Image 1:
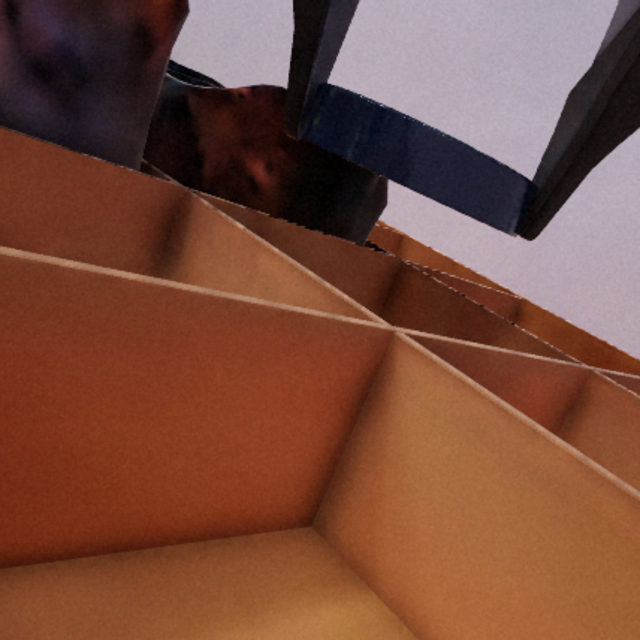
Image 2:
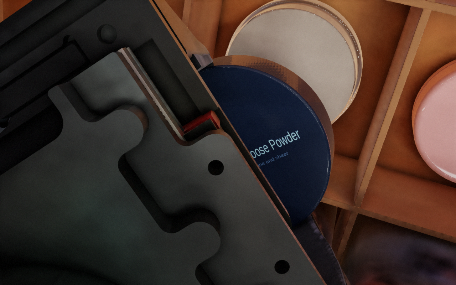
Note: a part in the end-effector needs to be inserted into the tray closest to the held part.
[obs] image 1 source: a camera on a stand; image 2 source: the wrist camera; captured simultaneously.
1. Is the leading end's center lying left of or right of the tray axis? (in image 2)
Left

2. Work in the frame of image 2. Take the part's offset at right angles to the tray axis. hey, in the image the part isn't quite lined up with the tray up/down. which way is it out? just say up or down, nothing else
down

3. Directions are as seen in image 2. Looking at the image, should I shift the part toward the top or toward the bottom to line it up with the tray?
Shift it toward the top of the image.

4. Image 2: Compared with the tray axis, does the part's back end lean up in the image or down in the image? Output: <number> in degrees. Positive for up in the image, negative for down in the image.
0
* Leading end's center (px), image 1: [411, 188]
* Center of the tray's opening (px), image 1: [400, 282]
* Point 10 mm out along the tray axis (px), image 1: [415, 247]
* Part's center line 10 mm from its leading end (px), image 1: [426, 152]
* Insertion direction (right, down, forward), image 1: [-0.40, 0.86, 0.32]
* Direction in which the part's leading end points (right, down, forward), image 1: [-0.40, 0.86, 0.33]
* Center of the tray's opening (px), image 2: [279, 89]
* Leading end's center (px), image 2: [243, 142]
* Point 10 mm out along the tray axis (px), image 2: [274, 97]
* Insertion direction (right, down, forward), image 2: [0.28, -0.40, 0.87]
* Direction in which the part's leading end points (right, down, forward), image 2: [0.28, -0.40, 0.87]
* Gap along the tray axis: 22.7 mm
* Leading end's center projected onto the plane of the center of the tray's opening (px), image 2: [258, 120]
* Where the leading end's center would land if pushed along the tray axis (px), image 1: [379, 266]
